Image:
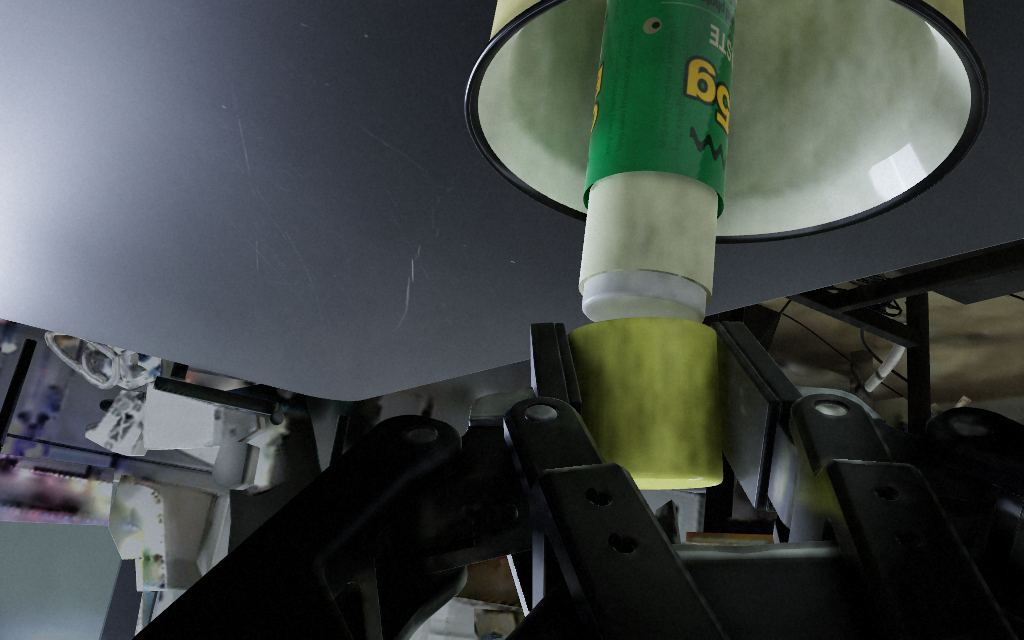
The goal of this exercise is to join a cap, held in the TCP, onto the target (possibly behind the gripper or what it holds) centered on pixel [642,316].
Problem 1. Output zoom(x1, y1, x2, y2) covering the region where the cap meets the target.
zoom(500, 240, 810, 550)
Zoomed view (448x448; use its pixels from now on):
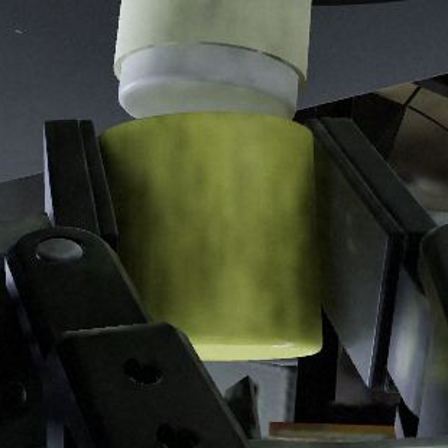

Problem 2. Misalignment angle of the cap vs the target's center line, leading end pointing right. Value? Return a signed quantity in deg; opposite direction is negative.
-7

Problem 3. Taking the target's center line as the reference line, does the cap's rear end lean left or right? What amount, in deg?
7° right
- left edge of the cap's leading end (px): (96, 141)

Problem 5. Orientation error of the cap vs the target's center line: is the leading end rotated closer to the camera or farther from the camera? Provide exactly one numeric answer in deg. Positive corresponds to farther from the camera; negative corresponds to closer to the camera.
-3

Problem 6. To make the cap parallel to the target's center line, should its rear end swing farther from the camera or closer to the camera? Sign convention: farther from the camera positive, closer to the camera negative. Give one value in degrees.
-3
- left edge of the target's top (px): (116, 102)
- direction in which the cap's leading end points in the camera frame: [0.01, -0.96, 0.27]
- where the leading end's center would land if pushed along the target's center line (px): (205, 116)
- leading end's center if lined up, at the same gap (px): (203, 134)

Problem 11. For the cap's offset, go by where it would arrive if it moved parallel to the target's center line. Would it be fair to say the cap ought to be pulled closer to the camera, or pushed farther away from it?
pulled

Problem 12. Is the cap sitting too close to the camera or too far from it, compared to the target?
Too far
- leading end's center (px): (202, 139)
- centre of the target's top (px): (205, 111)
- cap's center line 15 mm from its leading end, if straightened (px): (192, 243)
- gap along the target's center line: 3 mm
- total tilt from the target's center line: 8°
